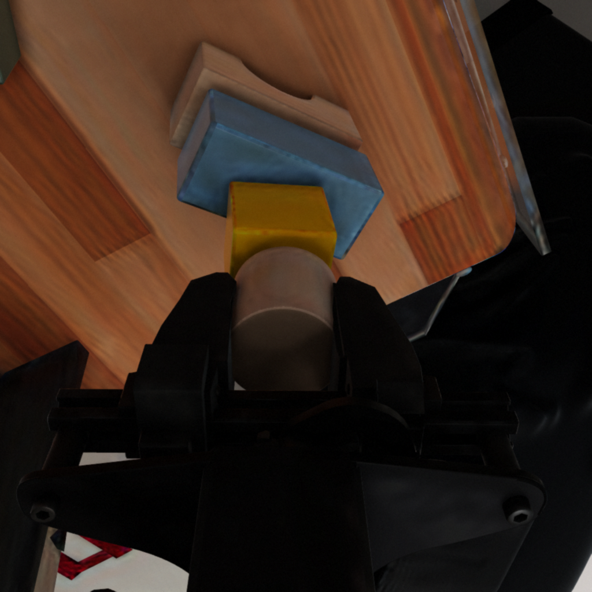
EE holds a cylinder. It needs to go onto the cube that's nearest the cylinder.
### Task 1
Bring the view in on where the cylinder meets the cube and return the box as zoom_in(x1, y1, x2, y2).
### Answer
zoom_in(190, 160, 400, 370)
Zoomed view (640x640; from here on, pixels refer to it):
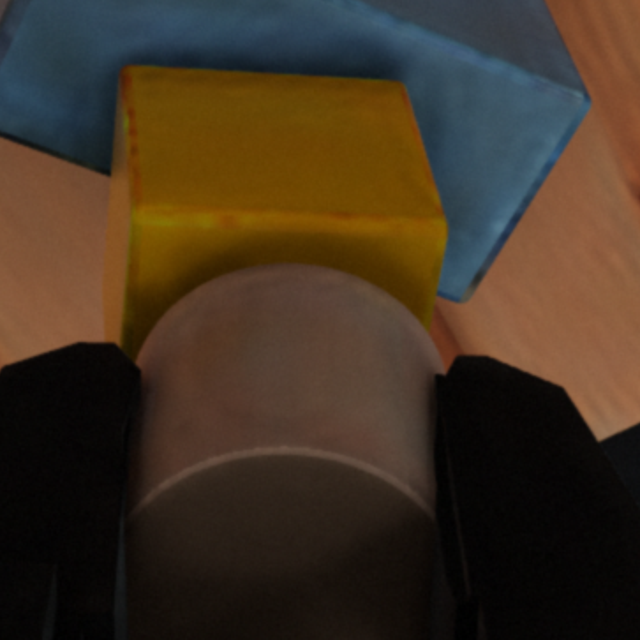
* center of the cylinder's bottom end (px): (289, 397)
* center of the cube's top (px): (276, 346)
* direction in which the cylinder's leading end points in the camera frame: [-0.01, -0.55, 0.84]
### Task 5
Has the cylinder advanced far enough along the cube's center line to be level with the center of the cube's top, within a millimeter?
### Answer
no
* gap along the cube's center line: 8.1 mm
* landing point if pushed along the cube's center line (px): (280, 346)
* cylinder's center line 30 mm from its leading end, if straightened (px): (330, 618)
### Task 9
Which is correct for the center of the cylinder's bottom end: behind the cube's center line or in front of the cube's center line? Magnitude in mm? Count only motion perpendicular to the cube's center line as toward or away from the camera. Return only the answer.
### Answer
behind, 0.2 mm
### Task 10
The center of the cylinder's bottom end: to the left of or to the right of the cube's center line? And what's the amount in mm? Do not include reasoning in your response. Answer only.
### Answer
right, 0.3 mm
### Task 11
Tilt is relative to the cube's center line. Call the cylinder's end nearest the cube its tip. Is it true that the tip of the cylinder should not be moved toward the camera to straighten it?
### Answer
No
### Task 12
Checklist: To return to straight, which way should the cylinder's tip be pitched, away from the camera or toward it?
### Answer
The tip should be pitched 5° toward the camera.
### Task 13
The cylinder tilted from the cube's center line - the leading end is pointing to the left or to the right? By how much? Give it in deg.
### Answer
right, 6°
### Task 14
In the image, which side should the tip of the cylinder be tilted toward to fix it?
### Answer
Left
